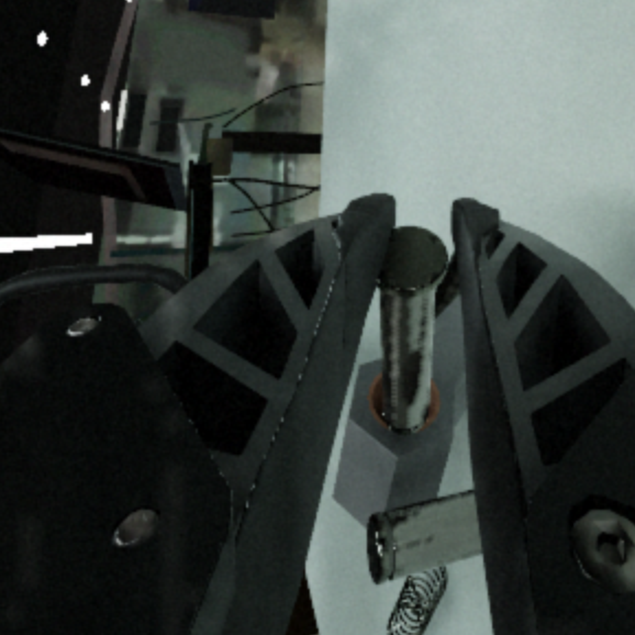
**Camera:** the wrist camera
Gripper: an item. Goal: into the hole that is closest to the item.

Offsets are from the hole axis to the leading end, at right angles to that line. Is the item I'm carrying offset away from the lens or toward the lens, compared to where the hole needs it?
It's offset toward the lens.
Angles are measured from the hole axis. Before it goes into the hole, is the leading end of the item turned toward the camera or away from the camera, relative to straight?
away
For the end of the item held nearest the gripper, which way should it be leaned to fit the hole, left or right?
right
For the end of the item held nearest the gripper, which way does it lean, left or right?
left
